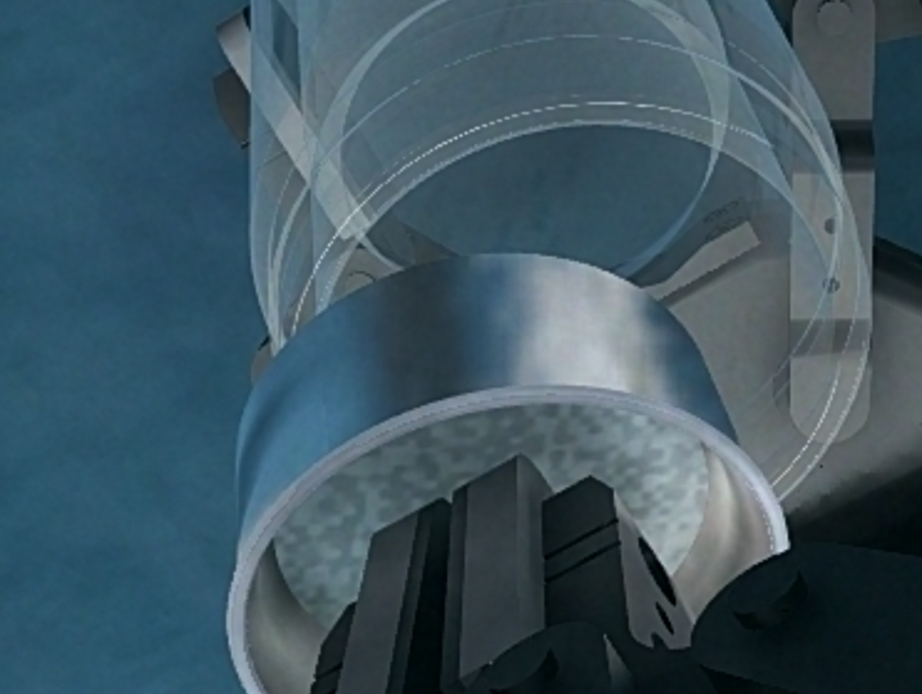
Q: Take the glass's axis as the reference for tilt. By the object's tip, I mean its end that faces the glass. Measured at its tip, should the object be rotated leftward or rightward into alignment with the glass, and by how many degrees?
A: Rightward, 2°
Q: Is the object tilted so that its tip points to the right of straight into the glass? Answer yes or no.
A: no
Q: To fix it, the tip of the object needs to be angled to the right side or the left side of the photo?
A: It needs to be angled to the right side.
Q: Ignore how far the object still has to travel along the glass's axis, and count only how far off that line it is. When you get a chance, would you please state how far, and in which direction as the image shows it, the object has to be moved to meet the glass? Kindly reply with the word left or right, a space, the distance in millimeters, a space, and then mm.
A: right 11.8 mm
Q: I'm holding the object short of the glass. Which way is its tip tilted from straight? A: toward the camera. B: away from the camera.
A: A
